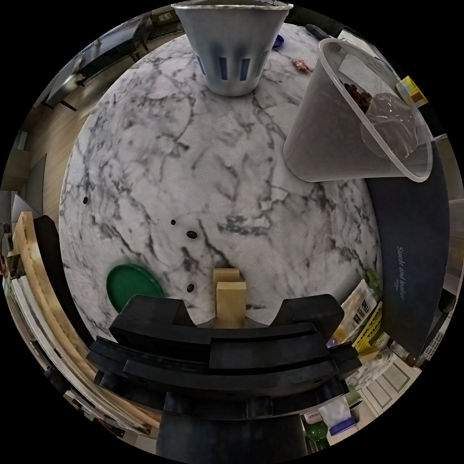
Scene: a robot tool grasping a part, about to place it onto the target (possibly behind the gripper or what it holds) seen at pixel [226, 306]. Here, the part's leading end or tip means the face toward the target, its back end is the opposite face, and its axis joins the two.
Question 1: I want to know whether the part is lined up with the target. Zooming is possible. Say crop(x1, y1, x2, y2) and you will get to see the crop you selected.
crop(180, 260, 290, 370)
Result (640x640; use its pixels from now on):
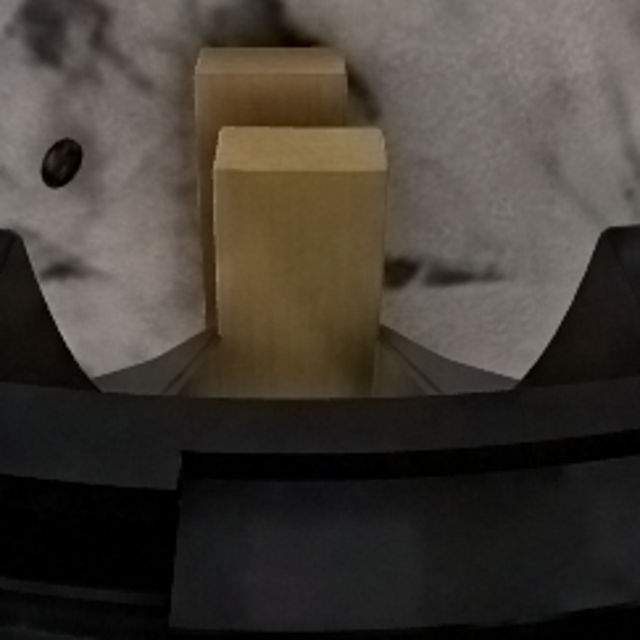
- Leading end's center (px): [298, 315]
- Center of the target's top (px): [272, 268]
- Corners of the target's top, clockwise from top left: [191, 71], [349, 71], [342, 423], [208, 424]
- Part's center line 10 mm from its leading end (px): [298, 350]
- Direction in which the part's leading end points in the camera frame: [0.00, -0.14, 0.99]
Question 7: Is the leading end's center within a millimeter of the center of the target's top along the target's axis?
No
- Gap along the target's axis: 7 mm
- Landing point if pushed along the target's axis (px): [297, 293]
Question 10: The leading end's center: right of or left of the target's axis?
Right
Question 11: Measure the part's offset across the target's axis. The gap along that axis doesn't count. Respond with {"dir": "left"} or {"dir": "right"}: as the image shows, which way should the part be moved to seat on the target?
{"dir": "left"}
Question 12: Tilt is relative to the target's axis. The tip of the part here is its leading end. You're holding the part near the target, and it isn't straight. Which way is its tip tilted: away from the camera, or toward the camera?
toward
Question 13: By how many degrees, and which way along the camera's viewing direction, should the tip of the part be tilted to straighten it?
2.9° away from the camera
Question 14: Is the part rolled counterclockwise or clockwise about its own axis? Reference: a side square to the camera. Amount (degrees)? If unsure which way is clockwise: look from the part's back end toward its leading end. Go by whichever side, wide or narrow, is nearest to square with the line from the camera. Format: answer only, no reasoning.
0.5° clockwise
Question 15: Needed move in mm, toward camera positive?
6 mm
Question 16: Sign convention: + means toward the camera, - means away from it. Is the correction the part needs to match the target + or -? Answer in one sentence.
The correction is +.
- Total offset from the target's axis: 7 mm
